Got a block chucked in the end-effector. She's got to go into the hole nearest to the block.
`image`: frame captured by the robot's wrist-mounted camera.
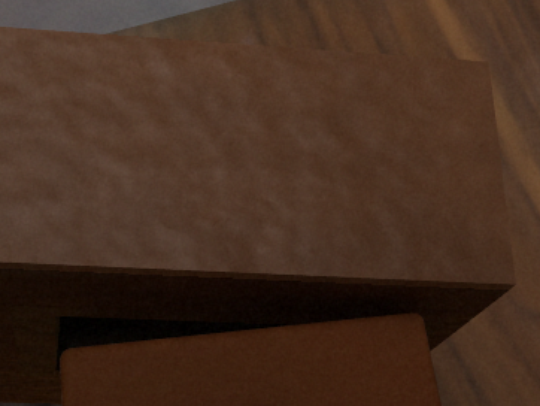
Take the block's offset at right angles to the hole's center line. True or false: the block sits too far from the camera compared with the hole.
False

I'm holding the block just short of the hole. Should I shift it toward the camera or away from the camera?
I should shift it away from the camera.

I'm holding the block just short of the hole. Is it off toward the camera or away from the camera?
It's off toward the camera.

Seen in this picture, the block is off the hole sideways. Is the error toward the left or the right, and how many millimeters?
Toward the right, 2.8 mm

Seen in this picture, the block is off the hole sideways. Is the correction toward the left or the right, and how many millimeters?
Toward the left, 2.8 mm

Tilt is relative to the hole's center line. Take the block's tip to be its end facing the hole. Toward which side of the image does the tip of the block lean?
Left

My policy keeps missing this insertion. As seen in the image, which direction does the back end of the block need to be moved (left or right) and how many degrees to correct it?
Left, 8 degrees
